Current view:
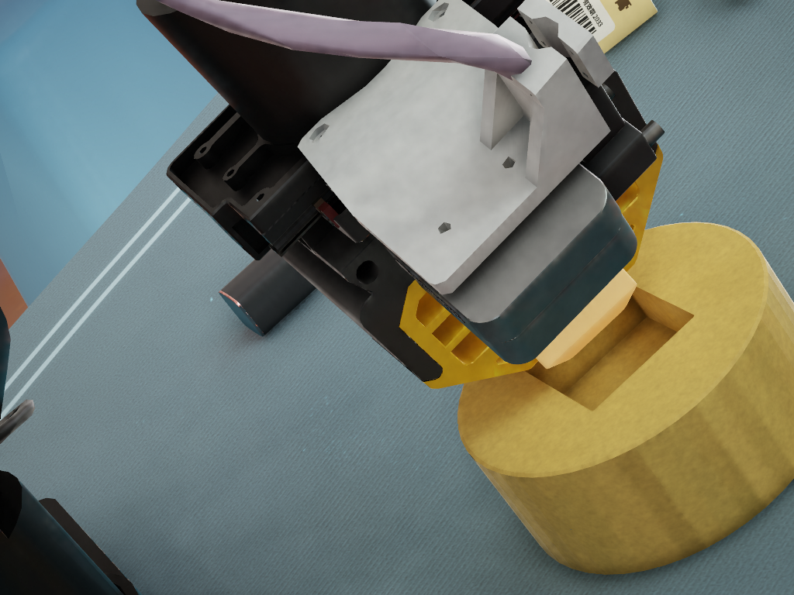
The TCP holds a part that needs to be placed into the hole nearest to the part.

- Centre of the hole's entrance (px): (607, 343)
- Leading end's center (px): (581, 315)
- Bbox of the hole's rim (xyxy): [523, 279, 695, 411]
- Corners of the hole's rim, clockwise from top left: (523, 370), (621, 279), (695, 315), (592, 411)
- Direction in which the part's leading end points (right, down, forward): [0.63, 0.63, 0.45]
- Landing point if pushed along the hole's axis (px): (591, 330)

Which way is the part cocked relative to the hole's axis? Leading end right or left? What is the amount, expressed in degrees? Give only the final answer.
Right, 7 degrees

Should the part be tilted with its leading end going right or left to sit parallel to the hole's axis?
Left

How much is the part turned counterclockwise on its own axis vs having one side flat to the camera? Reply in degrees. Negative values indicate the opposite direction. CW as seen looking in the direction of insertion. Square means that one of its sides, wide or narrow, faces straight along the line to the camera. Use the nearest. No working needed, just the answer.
0

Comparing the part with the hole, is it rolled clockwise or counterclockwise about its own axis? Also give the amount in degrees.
Clockwise, 11 degrees

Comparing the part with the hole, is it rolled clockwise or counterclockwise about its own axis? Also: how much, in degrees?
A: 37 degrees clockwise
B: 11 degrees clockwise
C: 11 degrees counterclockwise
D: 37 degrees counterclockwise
B

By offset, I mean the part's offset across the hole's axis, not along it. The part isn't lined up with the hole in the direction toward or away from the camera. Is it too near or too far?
Too far

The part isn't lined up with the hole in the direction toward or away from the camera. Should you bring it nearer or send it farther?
Nearer
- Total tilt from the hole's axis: 7 degrees
